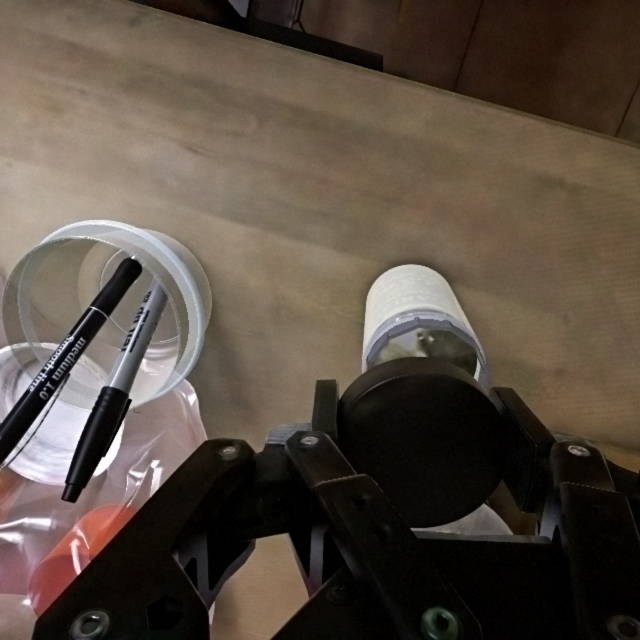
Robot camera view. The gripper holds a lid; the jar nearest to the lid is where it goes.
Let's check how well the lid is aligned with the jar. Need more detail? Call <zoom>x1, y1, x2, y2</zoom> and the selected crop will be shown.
<zoom>230, 250, 550, 570</zoom>
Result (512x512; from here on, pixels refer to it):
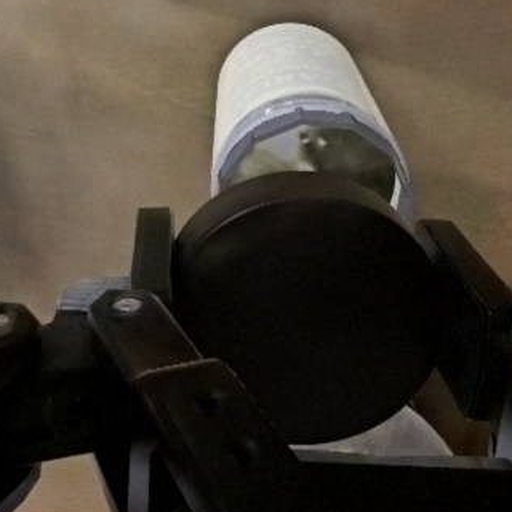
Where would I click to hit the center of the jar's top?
(314, 212)
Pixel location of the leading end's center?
(293, 291)
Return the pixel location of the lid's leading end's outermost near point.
(265, 170)
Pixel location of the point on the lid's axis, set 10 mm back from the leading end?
(302, 318)
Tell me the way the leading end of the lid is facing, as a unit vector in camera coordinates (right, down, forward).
[0.02, -0.28, 0.96]
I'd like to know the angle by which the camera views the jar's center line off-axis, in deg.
25
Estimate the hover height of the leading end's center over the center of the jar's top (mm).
32.2
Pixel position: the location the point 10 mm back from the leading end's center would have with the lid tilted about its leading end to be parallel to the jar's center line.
(298, 318)
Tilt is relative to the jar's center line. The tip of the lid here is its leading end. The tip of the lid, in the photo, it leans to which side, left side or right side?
left
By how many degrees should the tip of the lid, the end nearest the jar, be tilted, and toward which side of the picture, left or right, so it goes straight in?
4° to the right
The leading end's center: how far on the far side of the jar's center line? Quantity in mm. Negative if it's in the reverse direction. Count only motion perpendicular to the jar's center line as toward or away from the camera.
1.0
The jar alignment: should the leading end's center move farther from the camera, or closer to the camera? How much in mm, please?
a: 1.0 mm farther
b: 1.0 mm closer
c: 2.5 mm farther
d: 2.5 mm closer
b
